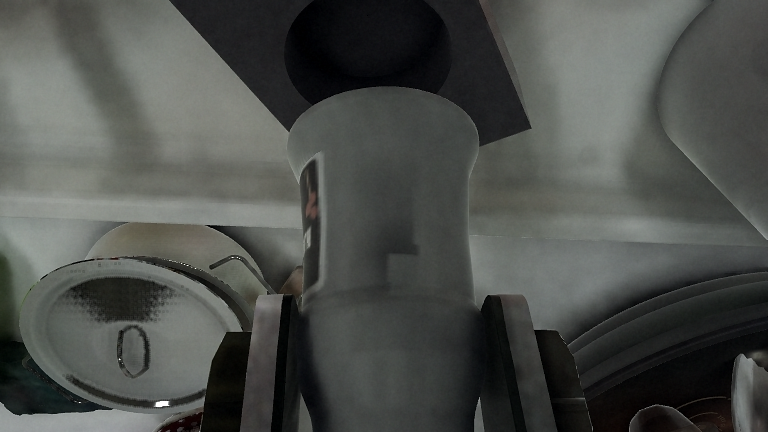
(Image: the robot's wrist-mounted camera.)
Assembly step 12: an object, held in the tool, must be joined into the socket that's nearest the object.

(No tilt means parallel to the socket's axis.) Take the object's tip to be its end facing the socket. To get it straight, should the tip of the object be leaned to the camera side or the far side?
Lean it 9.7° to the far side.
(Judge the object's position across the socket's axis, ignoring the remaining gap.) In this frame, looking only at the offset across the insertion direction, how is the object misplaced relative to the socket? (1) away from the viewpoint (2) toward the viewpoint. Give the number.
2
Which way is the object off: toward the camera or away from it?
Toward the camera, 2.3 mm.
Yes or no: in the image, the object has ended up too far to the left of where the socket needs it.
No
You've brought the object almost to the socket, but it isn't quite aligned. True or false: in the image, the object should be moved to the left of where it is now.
True
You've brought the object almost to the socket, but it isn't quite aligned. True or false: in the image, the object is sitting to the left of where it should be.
False
